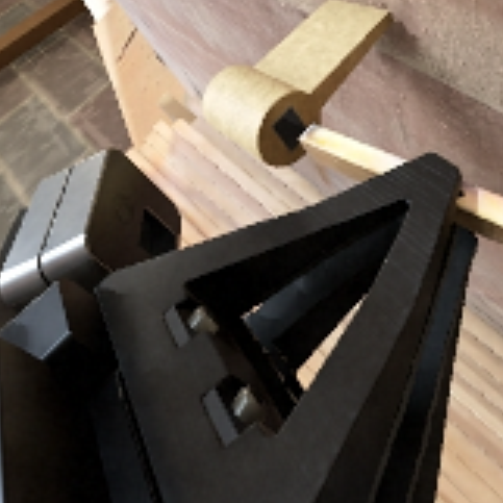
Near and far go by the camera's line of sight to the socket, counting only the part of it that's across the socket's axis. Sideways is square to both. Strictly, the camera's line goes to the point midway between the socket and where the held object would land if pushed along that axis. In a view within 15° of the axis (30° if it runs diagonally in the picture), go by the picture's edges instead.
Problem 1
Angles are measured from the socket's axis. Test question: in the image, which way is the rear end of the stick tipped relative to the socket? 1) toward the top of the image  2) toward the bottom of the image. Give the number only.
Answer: 1
